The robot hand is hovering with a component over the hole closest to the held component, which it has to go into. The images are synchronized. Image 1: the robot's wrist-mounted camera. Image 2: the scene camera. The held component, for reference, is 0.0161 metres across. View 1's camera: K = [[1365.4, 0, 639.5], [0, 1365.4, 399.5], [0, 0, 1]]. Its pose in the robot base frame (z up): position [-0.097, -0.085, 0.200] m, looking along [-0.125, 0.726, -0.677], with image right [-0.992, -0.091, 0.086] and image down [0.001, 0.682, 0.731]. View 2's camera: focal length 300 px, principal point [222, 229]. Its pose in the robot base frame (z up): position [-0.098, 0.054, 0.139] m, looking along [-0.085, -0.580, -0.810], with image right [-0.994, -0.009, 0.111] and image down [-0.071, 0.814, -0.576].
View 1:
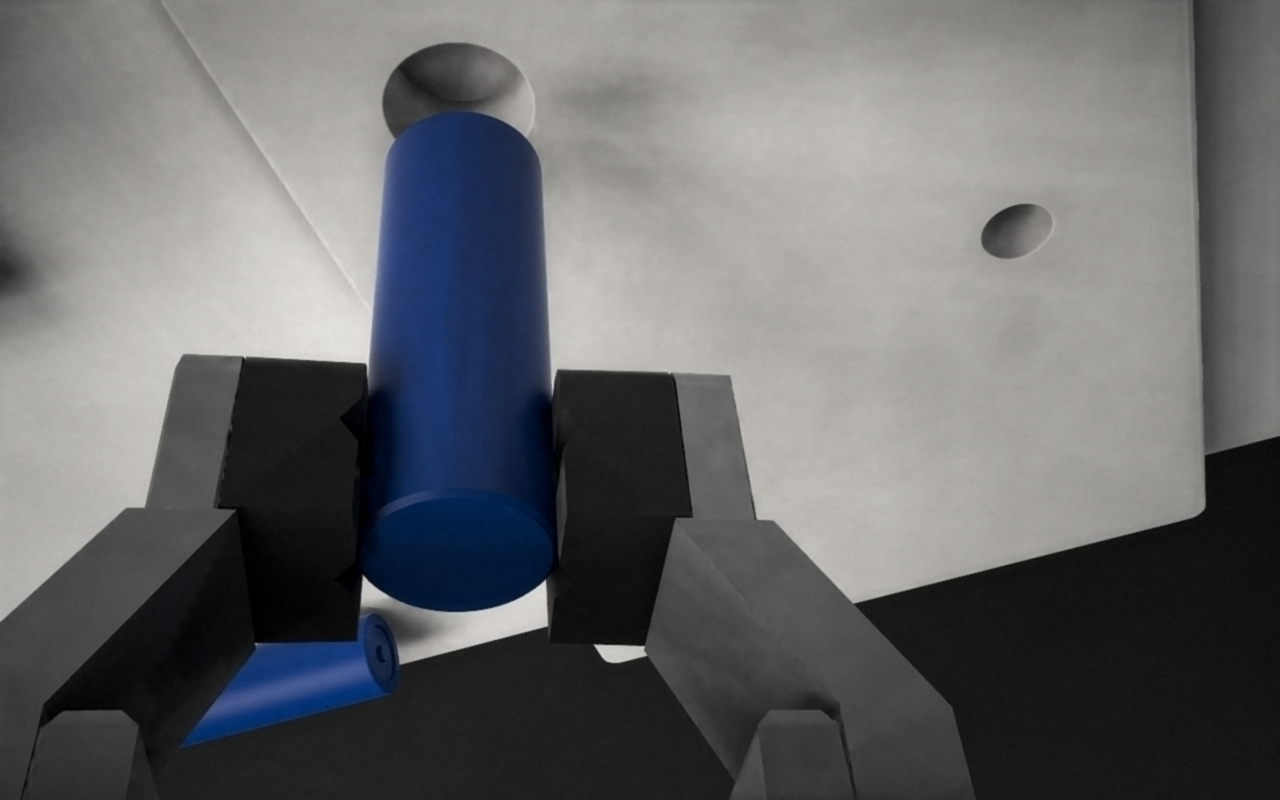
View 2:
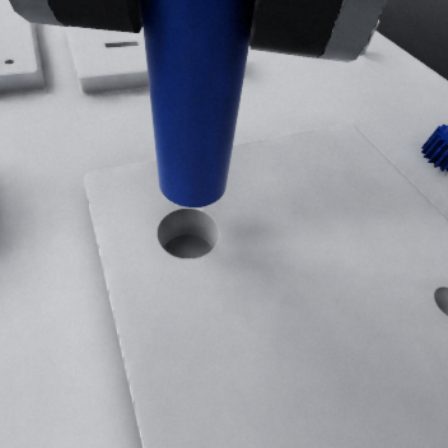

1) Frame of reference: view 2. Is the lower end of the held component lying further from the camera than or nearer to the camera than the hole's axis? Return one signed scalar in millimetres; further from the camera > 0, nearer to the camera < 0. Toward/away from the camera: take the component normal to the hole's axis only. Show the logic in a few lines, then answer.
View 2: leading end at [193, 183], hole at [188, 232]
View 1: leading end at [463, 173], hole at [459, 108]
Let g be the gap along the axis, d the offset away from view 2's camera, and s the offset to the right in view 2
s ≈ 0.7 mm
In view 2 it looks 11.8 mm out along the axis: 0.57 g + 0.82 d - 0.01 s = 11.8
In view 1 it looks 6.6 mm out along the axis: 0.57 g - 0.82 d - 0.04 s = 6.6
Solving: g = 16.2 mm, d = 3.2 mm
=> 3.2
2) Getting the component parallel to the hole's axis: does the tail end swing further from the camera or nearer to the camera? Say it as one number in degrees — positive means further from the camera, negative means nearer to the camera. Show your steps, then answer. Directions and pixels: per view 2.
Leading end at [193, 183]
30 mm back along its center line: [197, 51]
If it were straight, that would be at [198, 51]
The difference has a component of 0.0 px further from the camera
At about 2.98 px/mm, that's 0.0 / 2.98 = 0.0 mm
Its tail end leans asin(0.0 / 30) = 0° that way
=> 0
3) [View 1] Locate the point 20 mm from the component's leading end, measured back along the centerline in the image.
[461, 306]
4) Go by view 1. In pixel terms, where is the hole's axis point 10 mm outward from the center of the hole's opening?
[458, 163]
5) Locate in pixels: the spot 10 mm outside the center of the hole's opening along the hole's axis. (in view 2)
[189, 209]
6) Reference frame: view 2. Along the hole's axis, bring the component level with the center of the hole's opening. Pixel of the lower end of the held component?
[191, 222]
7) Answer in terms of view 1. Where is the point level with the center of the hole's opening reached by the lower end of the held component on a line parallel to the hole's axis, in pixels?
[463, 84]
